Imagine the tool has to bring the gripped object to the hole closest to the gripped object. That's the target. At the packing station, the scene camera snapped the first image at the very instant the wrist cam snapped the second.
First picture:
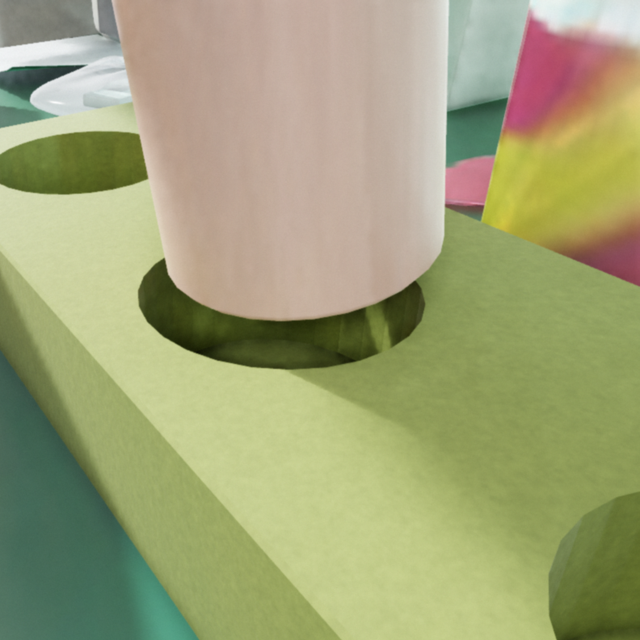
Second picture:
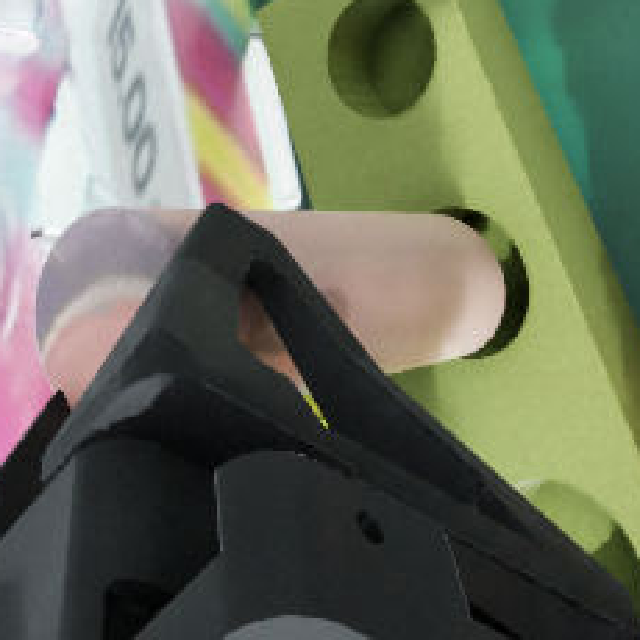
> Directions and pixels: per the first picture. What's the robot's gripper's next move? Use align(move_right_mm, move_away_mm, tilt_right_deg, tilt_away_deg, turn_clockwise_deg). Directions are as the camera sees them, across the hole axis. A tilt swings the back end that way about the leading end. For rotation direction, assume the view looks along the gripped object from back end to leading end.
align(-2.7, -1.8, 8, 3, 0)
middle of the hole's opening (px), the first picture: (276, 289)
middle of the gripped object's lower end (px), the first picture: (299, 249)
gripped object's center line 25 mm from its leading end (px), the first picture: (281, 63)
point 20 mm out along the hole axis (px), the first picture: (283, 147)
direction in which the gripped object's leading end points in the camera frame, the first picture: [0.21, 0.82, 0.53]
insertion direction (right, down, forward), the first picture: [0.06, 0.85, 0.52]
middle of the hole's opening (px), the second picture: (460, 281)
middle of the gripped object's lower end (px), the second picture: (438, 284)
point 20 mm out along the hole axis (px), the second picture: (416, 285)
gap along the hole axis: 5.3 mm
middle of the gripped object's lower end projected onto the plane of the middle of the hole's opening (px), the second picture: (449, 283)
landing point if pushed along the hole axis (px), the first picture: (297, 284)
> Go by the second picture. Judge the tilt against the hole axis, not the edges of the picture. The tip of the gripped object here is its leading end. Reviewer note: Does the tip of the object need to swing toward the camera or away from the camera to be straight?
The tip needs to swing 9° toward the camera.
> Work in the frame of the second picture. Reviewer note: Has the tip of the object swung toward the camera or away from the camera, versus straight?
The tip has swung 9° away from the camera.
